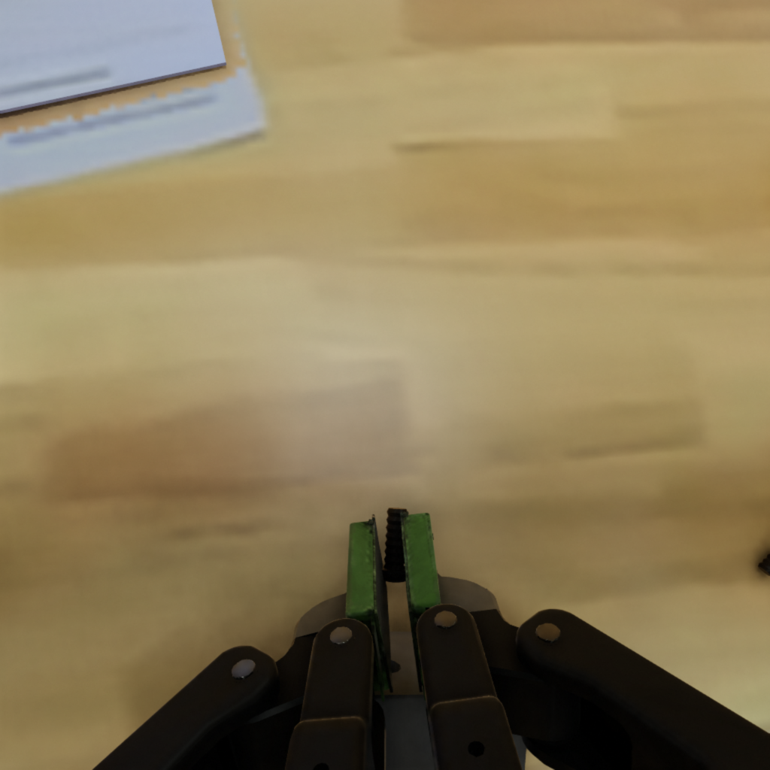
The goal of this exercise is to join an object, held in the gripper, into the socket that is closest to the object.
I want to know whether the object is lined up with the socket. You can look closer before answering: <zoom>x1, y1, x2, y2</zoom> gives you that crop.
<zoom>260, 460, 520, 720</zoom>
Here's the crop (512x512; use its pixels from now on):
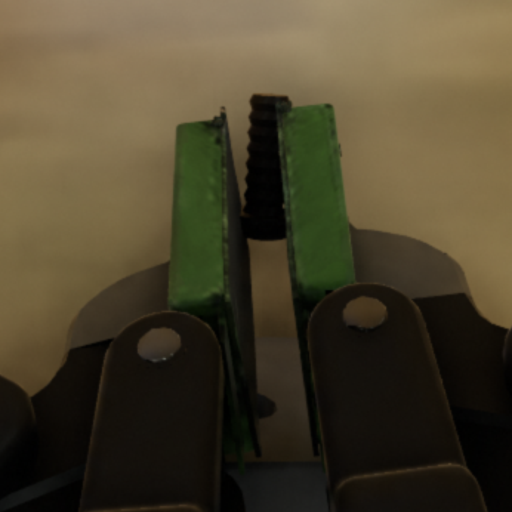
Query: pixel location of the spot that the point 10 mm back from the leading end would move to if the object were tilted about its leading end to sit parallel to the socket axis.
(270, 164)
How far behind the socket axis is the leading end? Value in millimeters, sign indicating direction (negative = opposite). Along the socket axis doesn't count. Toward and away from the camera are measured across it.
0
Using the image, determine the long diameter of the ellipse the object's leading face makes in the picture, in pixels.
67
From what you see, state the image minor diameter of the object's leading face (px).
13
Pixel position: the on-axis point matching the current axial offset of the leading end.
(248, 236)
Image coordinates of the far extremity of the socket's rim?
(232, 387)
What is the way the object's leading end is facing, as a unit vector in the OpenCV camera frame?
[-0.06, 0.99, -0.14]
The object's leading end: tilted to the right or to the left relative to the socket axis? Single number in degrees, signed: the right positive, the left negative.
3
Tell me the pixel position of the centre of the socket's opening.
(230, 402)
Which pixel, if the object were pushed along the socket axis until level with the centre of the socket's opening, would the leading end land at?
(244, 404)
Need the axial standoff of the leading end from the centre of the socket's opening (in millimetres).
22
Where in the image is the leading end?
(262, 238)
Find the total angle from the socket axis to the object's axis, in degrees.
3
